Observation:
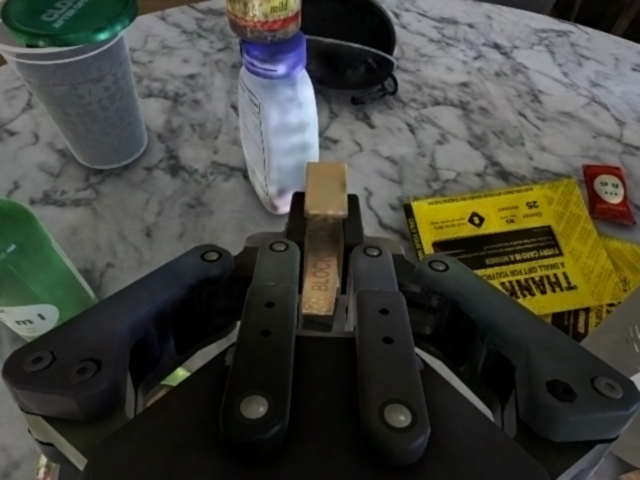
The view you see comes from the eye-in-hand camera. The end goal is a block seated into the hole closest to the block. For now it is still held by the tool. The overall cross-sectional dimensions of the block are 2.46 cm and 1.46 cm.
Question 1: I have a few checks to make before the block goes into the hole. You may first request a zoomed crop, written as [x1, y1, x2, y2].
[210, 150, 480, 420]
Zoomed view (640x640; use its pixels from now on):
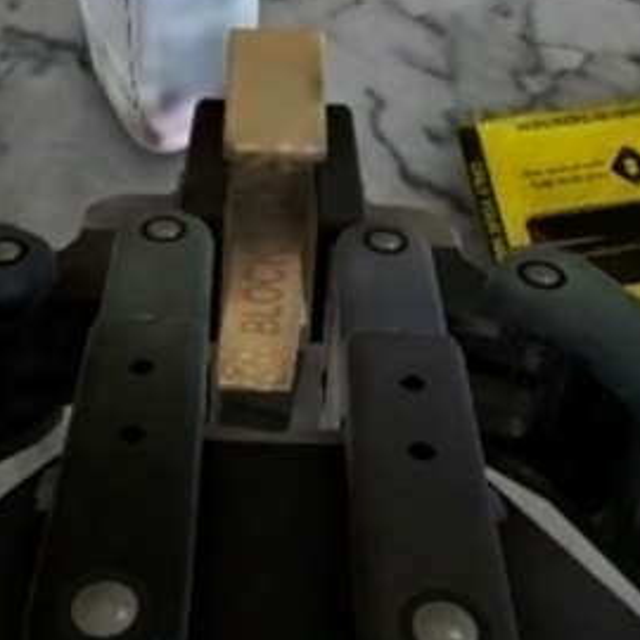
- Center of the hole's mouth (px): (250, 397)
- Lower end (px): (255, 337)
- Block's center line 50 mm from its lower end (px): (267, 190)
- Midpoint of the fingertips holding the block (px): (270, 155)
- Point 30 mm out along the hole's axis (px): (256, 333)
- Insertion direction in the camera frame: [-0.05, 0.59, 0.81]
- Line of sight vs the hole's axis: 26°
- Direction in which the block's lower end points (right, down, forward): [-0.04, 0.59, 0.81]
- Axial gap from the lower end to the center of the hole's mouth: 34.0 mm
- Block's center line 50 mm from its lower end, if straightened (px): (268, 190)
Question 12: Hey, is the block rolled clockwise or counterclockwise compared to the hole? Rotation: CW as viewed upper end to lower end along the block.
Counterclockwise
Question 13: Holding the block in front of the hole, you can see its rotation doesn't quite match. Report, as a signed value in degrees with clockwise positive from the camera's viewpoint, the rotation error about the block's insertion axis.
-13 degrees
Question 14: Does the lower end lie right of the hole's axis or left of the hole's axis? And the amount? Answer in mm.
Left, 0.1 mm
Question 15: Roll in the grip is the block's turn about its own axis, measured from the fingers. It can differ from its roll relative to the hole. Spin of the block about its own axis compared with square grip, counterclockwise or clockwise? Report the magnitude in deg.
Counterclockwise, 1°
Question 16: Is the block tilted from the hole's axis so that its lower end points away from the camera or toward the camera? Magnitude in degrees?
0°
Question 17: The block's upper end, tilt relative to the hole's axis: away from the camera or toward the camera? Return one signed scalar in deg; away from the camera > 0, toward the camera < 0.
0
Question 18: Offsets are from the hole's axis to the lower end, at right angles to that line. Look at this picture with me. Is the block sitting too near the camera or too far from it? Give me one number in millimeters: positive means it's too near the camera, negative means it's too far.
+3.2 mm
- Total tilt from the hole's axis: 0°
